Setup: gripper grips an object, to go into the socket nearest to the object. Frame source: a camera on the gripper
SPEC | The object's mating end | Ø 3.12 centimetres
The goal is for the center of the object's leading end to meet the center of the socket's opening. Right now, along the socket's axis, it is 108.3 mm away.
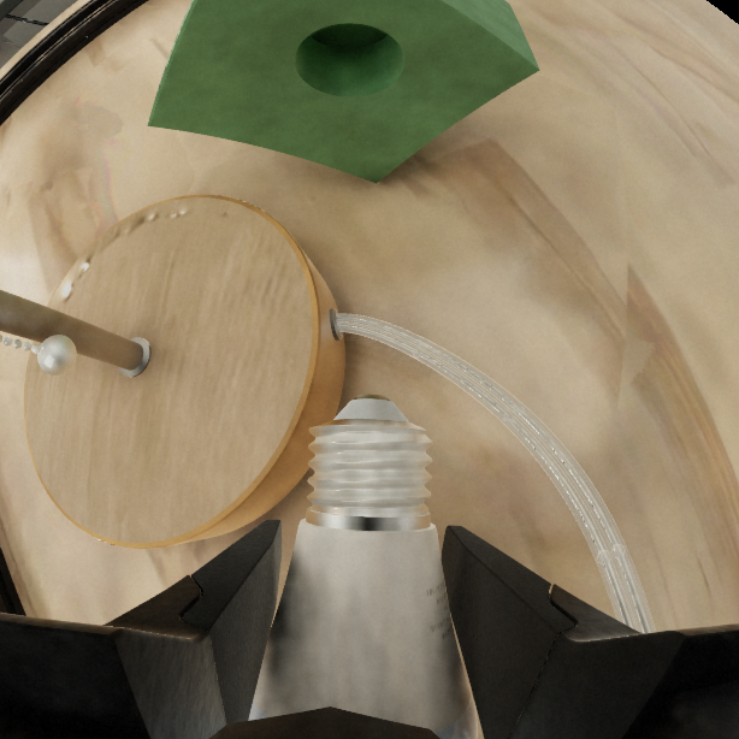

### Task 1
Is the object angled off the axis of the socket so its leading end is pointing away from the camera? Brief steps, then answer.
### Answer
Leading end at (371, 395)
50 mm back along its center line: (363, 621)
If it were straight, that would be at (369, 625)
The difference has a component of 3.4 px away from the camera
At about 1.3 px/mm, that's 3.4 / 1.3 = 2.6 mm
Its tail end leans asin(2.6 / 50) = 3° that way, so its leading end points toward the camera
Final answer: no

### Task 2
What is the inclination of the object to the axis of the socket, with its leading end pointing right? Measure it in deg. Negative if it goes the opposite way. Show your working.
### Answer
Leading end at (371, 395)
50 mm back along its center line: (363, 621)
If it were straight, that would be at (369, 625)
The difference has a component of 5.7 px left
At about 4.46 px/mm, that's 5.7 / 4.46 = 1.3 mm
Its tail end leans asin(1.3 / 50) = 1° that way, so its leading end points right
Final answer: 1

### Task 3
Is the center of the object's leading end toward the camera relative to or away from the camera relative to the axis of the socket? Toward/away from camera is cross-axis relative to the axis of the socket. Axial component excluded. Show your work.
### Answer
Leading end at (371, 395), socket at (349, 62)
Gap along the axis ≈ 108.3 mm
Pushed straight in, it lands at (361, 67)
Its miss has a component of 5.8 px away from the camera
Scale that way ≈ 2.28 px/mm
Offset = 5.8 / 2.28 = 2.5 mm
Final answer: away

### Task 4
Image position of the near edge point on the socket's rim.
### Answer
(347, 23)

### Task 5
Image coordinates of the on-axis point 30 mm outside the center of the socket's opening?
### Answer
(352, 121)

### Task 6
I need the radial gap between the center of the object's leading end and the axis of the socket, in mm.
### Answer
4.1 mm
